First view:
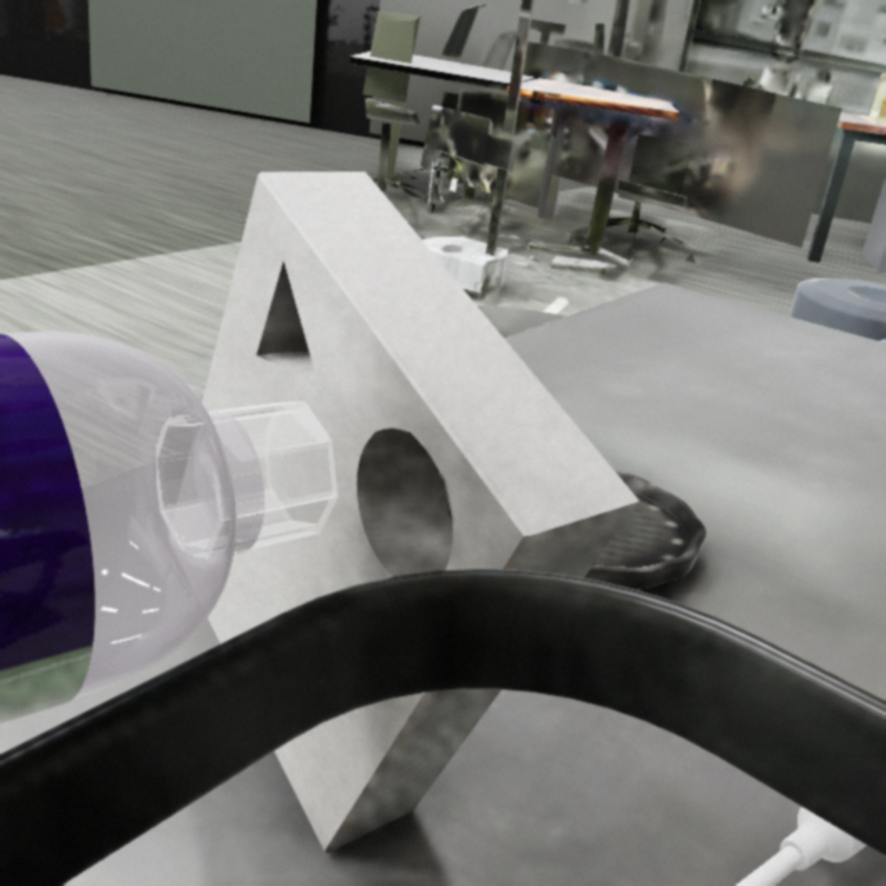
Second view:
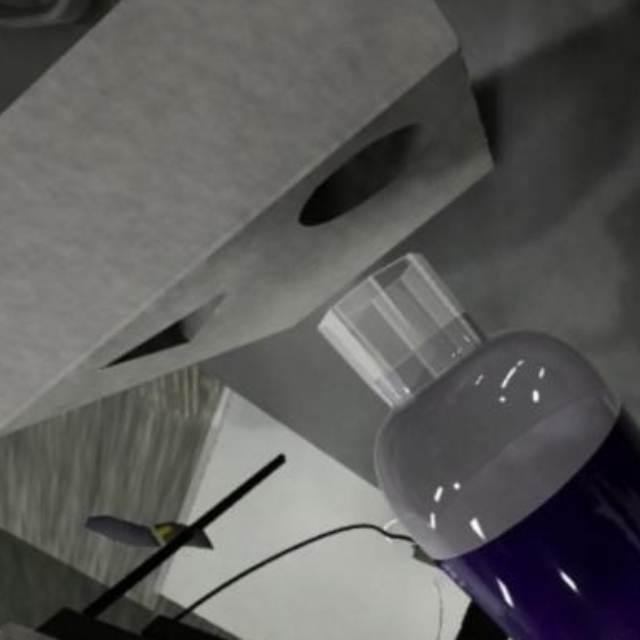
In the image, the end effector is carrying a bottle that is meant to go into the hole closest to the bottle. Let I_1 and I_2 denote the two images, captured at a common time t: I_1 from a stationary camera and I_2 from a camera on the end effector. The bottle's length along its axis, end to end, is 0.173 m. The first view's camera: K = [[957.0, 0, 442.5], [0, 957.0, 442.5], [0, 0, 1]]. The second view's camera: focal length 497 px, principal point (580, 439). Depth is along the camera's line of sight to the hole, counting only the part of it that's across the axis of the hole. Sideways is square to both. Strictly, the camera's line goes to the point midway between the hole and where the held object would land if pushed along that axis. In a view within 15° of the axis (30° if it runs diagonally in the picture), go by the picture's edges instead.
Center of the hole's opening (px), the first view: (401, 507)
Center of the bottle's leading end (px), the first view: (298, 467)
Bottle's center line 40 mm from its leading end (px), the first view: (34, 514)
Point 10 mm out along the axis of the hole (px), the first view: (348, 521)
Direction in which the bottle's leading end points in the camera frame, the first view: [0.75, -0.14, 0.64]
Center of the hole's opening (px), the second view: (366, 177)
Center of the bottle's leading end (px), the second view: (371, 290)
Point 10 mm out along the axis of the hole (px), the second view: (409, 232)
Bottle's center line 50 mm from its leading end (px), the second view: (546, 498)
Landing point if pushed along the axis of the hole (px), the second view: (311, 219)
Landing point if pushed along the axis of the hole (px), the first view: (370, 451)
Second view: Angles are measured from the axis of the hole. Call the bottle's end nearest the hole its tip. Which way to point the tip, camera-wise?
Toward the camera.
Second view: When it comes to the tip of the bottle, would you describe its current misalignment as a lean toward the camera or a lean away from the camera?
Away
